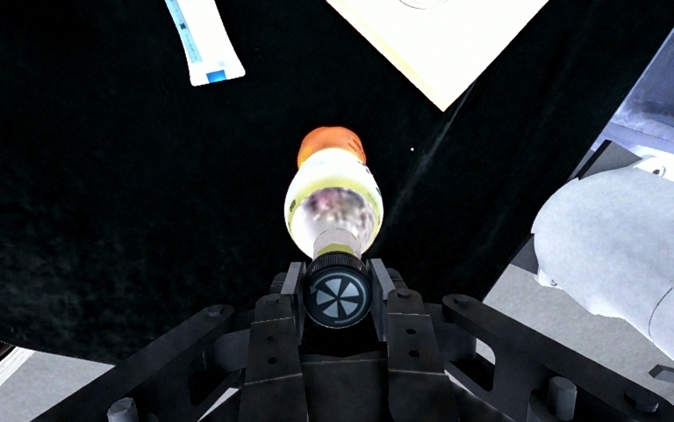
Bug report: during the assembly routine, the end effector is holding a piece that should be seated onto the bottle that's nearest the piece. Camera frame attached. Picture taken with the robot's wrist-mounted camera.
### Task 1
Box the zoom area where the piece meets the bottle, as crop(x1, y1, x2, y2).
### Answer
crop(280, 210, 380, 310)
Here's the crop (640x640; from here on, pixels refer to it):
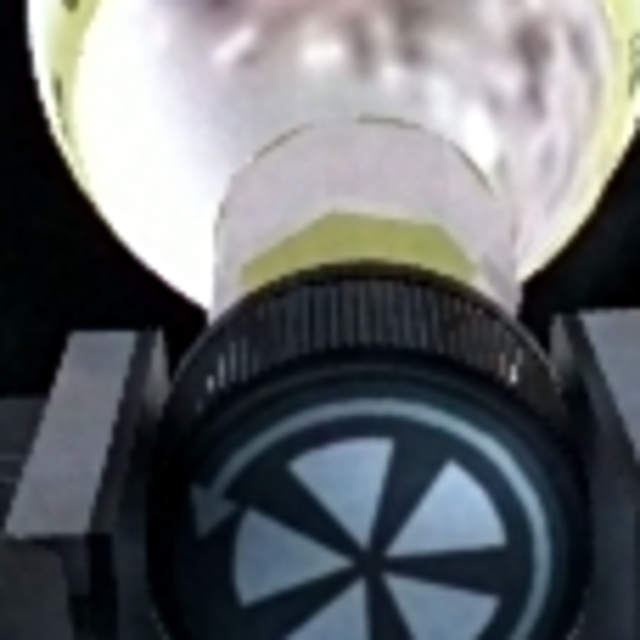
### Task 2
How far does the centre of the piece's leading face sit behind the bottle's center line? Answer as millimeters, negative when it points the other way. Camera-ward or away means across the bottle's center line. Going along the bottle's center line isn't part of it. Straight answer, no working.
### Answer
3
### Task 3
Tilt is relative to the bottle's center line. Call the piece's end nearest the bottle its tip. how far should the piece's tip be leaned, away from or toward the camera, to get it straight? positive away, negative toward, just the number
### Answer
-12°
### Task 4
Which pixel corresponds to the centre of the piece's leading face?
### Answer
[364, 453]
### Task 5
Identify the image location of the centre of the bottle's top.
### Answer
[363, 328]
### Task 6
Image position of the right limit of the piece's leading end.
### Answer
[571, 442]
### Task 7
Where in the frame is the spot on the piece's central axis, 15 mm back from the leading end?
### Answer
[369, 554]
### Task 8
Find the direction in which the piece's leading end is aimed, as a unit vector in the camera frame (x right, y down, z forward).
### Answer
[-0.02, -0.25, 0.97]
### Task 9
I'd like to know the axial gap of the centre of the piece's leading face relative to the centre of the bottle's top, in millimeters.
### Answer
12 mm
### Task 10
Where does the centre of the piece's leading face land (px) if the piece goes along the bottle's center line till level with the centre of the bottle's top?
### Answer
[360, 361]
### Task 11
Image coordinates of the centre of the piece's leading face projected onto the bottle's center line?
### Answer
[367, 418]
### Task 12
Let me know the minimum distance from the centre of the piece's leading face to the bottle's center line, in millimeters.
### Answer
3 mm
